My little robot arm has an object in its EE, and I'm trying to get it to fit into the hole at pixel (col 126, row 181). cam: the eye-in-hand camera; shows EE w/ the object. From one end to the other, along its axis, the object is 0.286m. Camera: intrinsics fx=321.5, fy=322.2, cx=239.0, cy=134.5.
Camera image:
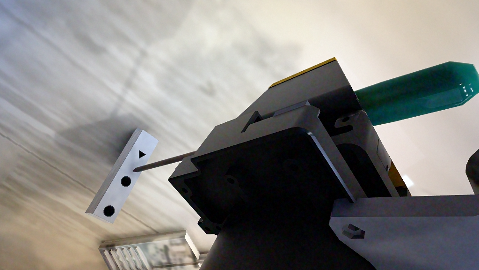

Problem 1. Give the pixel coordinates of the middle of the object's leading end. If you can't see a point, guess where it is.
(133, 171)
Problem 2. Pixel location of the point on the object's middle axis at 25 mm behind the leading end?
(146, 167)
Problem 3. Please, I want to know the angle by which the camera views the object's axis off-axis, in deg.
29
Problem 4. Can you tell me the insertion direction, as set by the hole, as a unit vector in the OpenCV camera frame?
[-0.66, 0.15, 0.74]
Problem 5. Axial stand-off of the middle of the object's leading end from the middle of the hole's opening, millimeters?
1 mm
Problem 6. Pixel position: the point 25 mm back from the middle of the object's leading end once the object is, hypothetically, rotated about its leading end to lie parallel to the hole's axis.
(143, 169)
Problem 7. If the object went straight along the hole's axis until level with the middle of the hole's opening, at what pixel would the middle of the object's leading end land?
(132, 171)
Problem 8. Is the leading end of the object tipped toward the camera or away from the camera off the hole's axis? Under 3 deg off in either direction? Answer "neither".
toward
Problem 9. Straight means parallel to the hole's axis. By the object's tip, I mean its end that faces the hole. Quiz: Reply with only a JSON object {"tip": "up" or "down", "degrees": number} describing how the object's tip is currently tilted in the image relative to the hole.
{"tip": "down", "degrees": 3}
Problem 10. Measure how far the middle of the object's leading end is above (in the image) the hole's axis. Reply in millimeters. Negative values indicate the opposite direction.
9
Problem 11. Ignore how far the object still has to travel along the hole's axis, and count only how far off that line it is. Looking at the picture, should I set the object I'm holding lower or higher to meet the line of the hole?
lower
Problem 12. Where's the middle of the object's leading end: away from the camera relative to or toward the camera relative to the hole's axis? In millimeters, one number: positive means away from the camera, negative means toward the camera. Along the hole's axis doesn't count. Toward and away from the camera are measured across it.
8
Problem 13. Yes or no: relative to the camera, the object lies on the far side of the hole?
Yes
